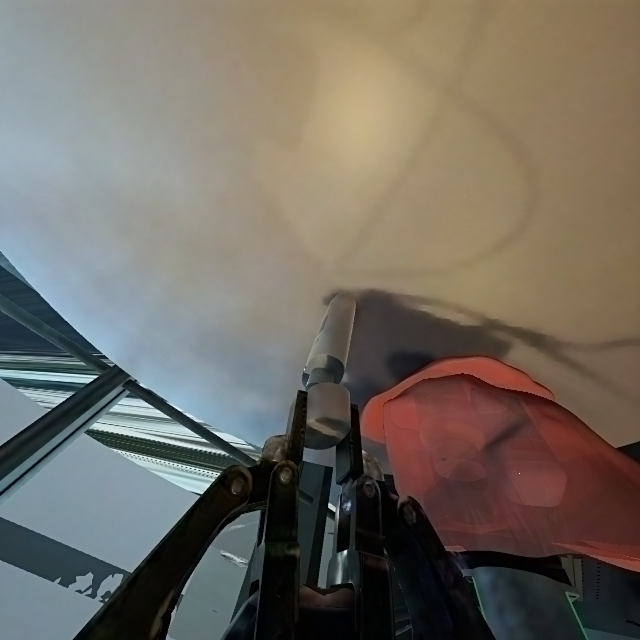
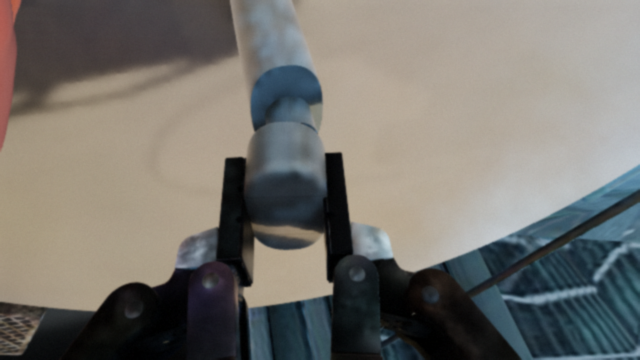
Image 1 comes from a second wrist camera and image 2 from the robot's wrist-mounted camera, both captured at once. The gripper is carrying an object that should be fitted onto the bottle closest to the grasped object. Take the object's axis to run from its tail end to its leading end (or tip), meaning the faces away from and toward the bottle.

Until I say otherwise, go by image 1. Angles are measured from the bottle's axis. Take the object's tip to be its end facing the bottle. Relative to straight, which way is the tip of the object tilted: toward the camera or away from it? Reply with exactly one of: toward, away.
toward
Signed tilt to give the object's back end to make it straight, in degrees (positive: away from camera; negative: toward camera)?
-4.8°
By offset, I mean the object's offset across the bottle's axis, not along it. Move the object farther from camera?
Yes
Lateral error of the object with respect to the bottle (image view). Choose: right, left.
Right
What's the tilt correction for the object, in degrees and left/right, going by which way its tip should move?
9.8° right
